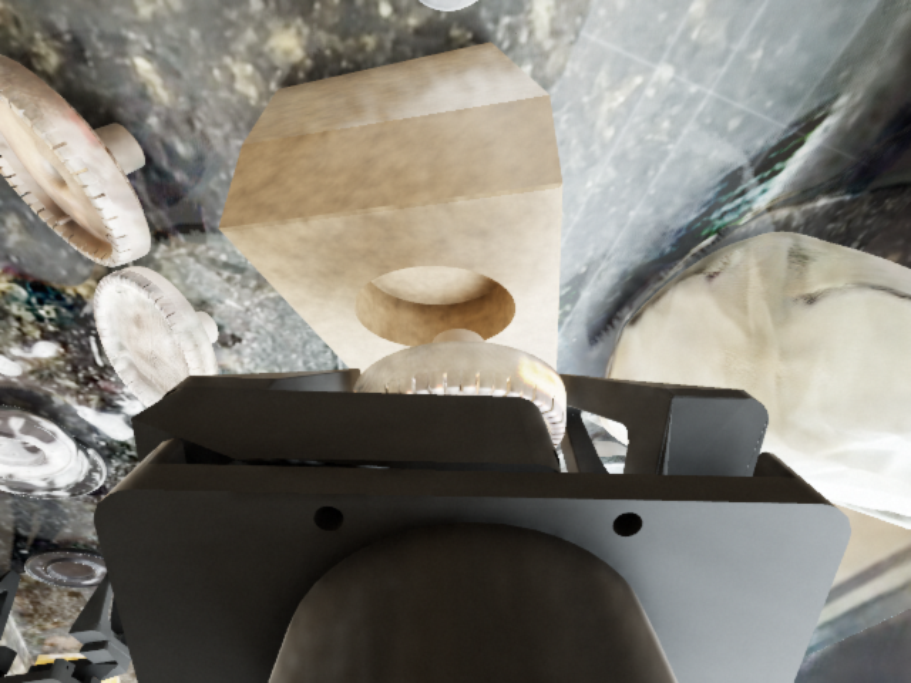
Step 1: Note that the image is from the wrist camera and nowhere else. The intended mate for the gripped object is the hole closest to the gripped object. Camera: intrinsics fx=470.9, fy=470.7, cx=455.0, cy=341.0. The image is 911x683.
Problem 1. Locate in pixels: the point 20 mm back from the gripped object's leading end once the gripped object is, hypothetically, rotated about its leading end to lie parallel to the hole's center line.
[458, 395]

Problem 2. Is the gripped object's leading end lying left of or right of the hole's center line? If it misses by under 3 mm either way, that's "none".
Right

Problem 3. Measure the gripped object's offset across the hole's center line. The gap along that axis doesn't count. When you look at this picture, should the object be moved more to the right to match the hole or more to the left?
left

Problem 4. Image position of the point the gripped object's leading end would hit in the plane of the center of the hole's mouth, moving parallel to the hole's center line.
[457, 312]

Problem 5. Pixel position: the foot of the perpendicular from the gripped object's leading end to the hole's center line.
[434, 345]

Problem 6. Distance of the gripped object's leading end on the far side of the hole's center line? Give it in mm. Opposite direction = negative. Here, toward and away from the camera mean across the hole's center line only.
-1.2

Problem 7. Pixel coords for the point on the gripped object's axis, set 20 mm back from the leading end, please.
[458, 391]

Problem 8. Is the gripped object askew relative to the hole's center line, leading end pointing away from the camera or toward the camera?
Away

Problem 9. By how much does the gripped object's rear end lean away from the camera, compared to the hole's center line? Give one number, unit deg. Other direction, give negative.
-9.1

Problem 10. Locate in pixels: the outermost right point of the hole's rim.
[515, 314]

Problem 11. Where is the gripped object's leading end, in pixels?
[458, 343]
